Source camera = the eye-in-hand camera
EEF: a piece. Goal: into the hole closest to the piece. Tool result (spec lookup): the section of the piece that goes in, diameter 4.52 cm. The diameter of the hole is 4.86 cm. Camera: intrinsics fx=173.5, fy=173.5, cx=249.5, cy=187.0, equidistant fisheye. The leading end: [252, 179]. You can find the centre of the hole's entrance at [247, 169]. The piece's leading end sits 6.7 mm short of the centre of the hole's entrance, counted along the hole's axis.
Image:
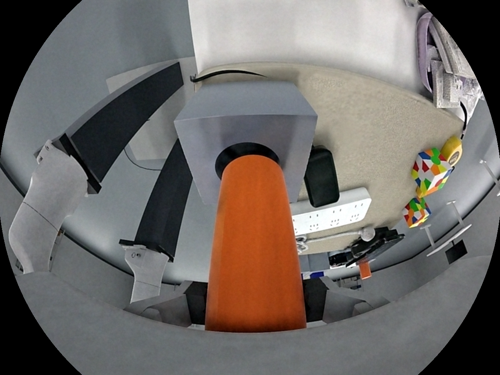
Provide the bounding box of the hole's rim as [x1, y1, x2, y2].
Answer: [215, 141, 280, 190]

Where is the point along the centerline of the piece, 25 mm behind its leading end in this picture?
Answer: [253, 206]

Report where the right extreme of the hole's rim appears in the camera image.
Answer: [280, 168]

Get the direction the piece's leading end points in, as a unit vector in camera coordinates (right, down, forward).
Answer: [0.00, -0.71, 0.70]

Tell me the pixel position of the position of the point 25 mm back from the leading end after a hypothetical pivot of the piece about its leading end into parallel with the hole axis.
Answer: [253, 207]

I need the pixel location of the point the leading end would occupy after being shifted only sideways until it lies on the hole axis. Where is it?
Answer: [247, 175]

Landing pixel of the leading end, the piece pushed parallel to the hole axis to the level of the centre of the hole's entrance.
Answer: [252, 173]

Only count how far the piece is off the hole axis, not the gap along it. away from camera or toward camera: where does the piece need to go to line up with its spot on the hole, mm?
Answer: toward camera, 4.2 mm

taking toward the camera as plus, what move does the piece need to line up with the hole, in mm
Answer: +4.2 mm

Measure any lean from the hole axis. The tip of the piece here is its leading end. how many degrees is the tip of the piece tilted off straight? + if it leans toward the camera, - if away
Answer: -4°

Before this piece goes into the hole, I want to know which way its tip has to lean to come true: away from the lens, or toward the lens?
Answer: Toward the lens

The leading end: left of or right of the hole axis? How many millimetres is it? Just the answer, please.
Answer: 3.7 mm right
